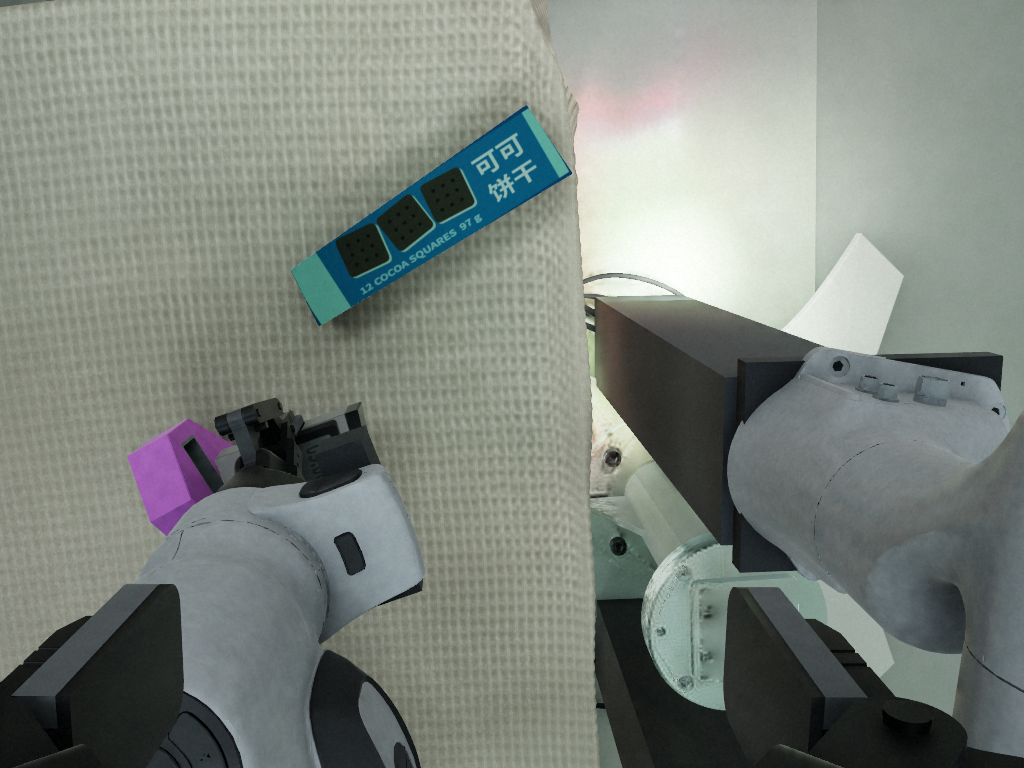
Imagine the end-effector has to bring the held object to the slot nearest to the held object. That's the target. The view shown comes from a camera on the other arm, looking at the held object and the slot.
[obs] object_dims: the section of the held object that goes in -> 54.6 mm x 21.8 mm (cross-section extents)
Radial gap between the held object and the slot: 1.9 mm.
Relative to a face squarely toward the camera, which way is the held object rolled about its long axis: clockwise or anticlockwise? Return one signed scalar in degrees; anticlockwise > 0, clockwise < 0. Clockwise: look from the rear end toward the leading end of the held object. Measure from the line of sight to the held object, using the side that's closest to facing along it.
15
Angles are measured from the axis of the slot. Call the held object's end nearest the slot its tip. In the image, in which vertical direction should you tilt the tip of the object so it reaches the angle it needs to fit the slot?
Down
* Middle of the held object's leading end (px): (232, 489)
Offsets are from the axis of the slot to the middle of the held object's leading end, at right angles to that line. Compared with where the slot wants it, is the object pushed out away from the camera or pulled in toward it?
Pushed out
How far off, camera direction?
6.1 mm too far from the camera.
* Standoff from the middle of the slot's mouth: 6.0 mm
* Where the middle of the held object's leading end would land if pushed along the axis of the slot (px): (224, 493)
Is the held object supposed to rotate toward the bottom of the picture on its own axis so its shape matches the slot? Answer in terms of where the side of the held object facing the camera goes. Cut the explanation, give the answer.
No
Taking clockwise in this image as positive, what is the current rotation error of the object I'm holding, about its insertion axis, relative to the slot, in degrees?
-2°
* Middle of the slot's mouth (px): (211, 477)
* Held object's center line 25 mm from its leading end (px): (265, 479)
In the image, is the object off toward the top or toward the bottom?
Bottom
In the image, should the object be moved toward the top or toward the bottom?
Top
